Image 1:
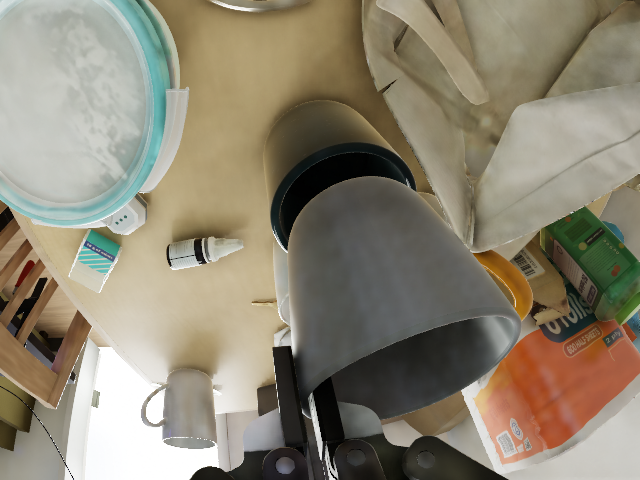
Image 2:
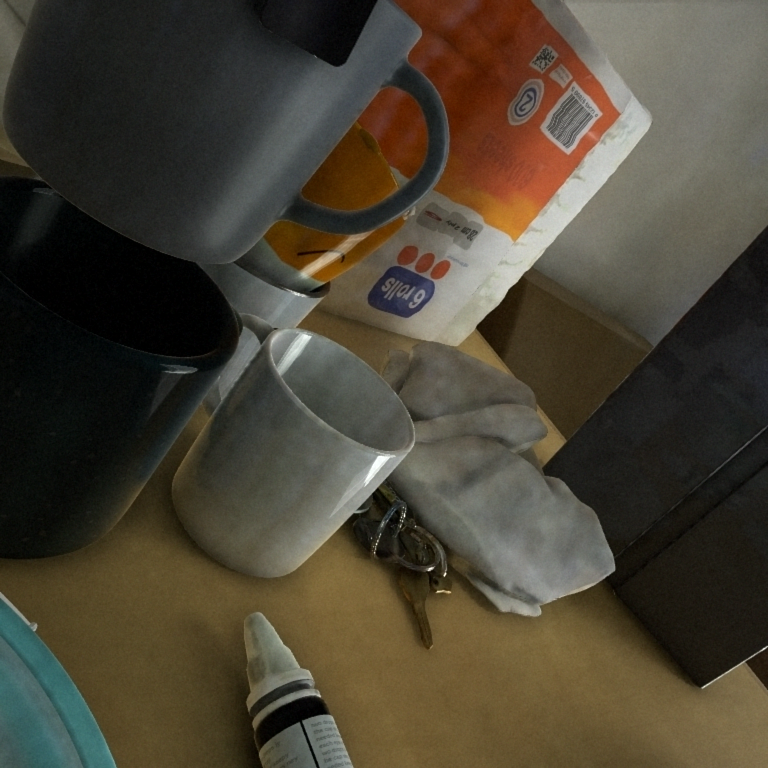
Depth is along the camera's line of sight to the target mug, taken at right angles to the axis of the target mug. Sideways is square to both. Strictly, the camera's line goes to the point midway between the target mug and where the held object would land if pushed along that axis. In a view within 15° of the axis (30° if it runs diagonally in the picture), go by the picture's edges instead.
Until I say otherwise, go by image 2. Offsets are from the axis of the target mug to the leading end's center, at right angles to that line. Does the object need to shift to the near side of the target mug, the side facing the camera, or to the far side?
far
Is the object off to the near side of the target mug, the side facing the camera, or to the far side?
near
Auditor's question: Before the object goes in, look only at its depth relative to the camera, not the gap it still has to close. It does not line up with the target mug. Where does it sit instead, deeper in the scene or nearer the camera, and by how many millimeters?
Nearer the camera, 4 mm
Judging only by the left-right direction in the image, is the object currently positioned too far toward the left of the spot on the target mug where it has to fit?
Yes
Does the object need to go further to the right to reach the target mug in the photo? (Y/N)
Y
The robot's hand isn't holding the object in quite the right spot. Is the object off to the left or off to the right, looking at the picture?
It's off to the left.
